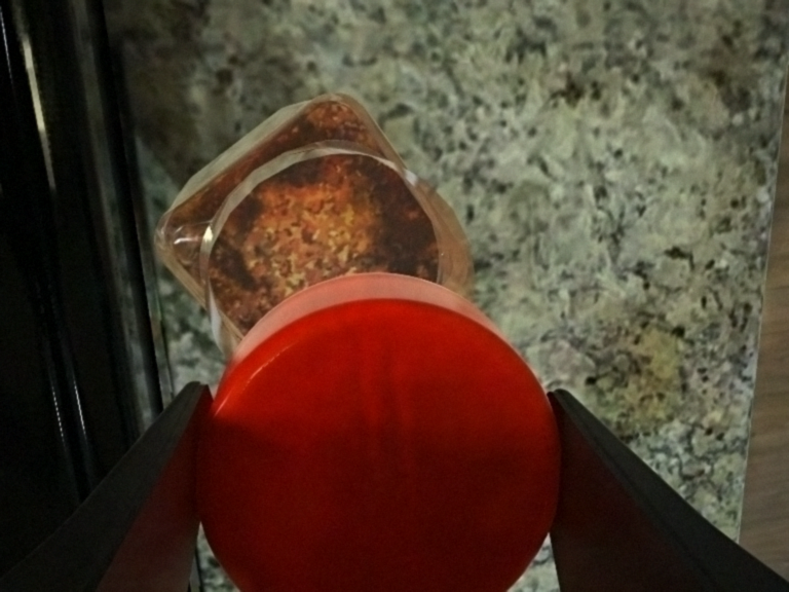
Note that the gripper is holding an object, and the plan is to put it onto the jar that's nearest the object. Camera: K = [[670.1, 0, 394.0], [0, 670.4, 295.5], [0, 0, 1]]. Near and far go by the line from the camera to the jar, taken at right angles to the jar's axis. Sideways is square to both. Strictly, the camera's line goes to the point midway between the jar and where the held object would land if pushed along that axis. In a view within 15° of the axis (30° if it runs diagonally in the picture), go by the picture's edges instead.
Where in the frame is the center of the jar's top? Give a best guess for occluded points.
(346, 293)
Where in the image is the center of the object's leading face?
(374, 428)
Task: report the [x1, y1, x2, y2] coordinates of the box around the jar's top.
[204, 153, 476, 419]
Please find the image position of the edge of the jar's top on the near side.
(282, 167)
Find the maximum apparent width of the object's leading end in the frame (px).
317
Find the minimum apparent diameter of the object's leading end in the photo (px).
296
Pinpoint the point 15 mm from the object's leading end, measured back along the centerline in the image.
(380, 465)
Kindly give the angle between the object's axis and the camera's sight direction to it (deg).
22.6
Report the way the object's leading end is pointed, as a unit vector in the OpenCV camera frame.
[-0.10, -0.19, 0.98]
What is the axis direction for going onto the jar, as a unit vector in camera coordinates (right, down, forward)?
[-0.23, -0.25, 0.94]
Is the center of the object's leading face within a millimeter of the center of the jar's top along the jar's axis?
No
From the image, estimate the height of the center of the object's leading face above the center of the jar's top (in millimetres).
11
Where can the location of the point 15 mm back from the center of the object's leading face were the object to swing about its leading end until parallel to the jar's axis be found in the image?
(393, 469)
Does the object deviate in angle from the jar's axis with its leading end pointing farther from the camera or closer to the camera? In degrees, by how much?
6.5° farther
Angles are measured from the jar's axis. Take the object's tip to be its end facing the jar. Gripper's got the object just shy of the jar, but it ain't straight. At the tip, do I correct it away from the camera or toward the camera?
Toward
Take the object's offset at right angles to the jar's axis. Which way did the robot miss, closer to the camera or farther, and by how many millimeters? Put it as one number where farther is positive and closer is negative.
+22 mm
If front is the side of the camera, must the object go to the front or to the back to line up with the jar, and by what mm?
To the front, 22 mm.
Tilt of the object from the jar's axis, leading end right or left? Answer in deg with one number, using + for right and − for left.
5.2
